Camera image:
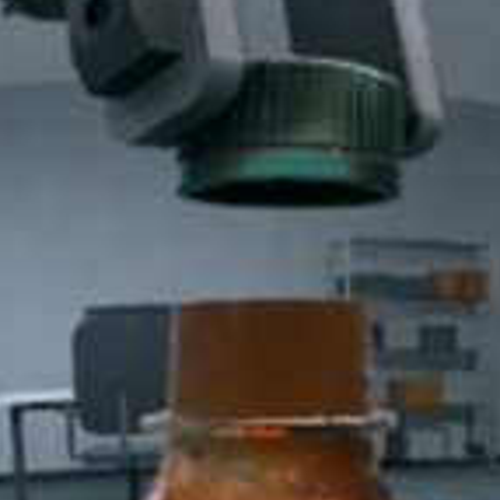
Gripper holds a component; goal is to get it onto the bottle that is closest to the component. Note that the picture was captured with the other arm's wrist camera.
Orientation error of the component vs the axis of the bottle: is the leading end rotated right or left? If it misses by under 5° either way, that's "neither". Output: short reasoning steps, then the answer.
Leading end at x=288, y=195
10 mm back along its center line: x=288, y=125
If it were straight, that would be at x=286, y=126
The difference has a component of 1.6 px right
At about 7.33 px/mm, that's 1.6 / 7.33 = 0.2 mm
Its top leans asin(0.2 / 10) = 1° that way, so its leading end points left
=> neither
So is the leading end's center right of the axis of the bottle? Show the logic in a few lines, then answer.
Leading end at x=288, y=195, bottle at x=271, y=304
Gap along the axis ≈ 15.8 mm
Pushed straight on, it lands at x=290, y=307
Its miss has a component of 18.5 px right
Scale that way ≈ 7.6 px/mm
Offset = 18.5 / 7.6 = 2.4 mm
=> yes
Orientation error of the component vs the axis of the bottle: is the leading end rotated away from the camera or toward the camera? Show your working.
Leading end at x=288, y=195
10 mm back along its center line: x=288, y=125
If it were straight, that would be at x=286, y=126
The difference has a component of 0.6 px toward the camera
At about 1.76 px/mm, that's 0.6 / 1.76 = 0.3 mm
Its top leans asin(0.3 / 10) = 2° that way, so its leading end points away from the camera
=> away
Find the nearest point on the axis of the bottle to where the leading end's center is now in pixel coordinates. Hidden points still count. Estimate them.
x=269, y=184
